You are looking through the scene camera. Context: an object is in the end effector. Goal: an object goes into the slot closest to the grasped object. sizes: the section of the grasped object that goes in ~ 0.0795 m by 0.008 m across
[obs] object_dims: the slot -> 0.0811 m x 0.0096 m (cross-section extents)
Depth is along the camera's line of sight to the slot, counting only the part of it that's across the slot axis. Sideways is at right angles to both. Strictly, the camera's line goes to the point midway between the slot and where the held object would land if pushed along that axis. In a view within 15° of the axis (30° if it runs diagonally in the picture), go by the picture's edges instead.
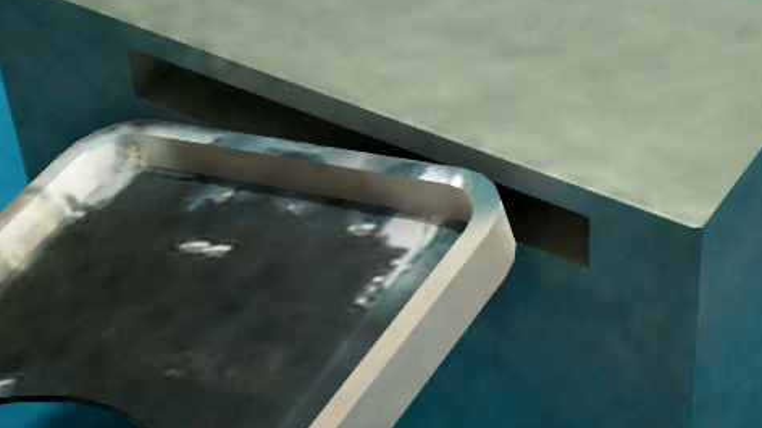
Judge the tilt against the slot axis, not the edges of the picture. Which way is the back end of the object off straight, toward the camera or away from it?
Away from the camera, by 3°.
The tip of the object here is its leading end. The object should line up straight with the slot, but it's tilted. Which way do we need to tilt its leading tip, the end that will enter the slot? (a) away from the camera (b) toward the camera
a
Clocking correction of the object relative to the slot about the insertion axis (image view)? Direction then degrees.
CW 13 deg
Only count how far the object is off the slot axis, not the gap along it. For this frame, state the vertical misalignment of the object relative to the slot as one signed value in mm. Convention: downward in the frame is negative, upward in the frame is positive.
+2.5 mm
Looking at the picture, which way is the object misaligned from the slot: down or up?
Up
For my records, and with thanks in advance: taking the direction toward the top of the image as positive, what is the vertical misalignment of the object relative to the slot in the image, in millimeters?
+2.5 mm
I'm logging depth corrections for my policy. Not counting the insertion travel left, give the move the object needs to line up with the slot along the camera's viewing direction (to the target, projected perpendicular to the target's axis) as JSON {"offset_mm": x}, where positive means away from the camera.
{"offset_mm": -2.8}
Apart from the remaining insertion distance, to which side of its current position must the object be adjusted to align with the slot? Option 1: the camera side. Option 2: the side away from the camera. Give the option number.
1
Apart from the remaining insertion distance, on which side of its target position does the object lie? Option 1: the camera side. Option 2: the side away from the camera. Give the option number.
2
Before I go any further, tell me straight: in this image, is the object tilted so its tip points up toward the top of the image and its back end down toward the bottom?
Yes
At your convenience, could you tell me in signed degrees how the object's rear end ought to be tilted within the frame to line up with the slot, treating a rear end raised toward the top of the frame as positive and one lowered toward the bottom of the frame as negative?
+3°
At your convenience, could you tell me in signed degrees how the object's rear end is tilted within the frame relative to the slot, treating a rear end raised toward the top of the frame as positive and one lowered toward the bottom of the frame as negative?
-3°
